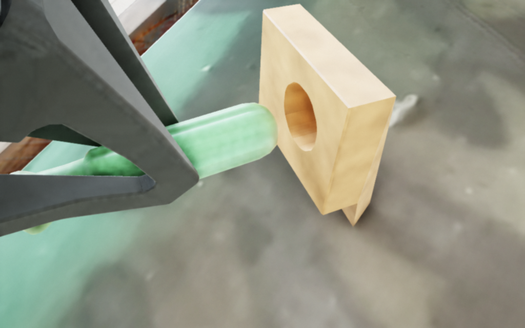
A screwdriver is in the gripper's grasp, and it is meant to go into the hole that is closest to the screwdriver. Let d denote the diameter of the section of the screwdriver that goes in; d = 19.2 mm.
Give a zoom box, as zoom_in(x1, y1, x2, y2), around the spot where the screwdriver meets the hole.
zoom_in(80, 0, 360, 280)
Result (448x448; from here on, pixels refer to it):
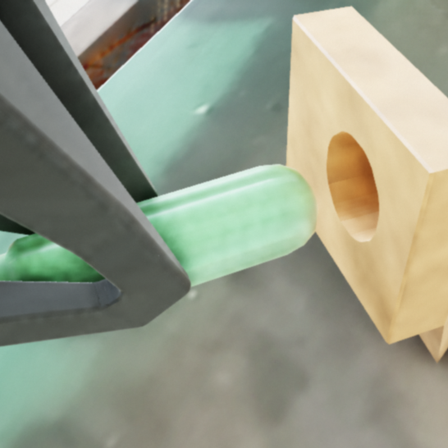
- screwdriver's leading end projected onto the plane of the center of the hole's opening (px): (344, 189)
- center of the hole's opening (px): (350, 187)
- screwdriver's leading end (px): (312, 198)
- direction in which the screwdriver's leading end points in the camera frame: [0.93, -0.31, 0.21]
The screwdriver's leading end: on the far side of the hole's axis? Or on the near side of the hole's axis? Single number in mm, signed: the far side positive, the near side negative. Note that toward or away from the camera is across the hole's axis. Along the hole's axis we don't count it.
+3.4
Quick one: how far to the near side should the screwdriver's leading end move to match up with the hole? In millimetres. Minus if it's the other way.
+3.4
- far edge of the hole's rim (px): (330, 193)
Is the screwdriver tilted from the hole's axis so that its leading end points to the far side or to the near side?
near side
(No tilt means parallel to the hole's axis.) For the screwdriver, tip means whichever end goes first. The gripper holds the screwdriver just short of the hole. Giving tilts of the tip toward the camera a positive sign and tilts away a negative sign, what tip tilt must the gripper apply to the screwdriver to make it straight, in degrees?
-5.1°
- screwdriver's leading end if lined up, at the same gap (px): (317, 196)
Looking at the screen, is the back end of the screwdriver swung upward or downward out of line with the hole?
downward
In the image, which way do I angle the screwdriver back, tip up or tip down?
Tip down
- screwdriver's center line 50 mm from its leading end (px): (78, 272)
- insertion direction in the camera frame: [0.92, -0.26, 0.30]
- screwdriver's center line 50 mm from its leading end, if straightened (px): (72, 259)
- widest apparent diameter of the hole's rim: 113 px
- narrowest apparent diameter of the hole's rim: 46 px
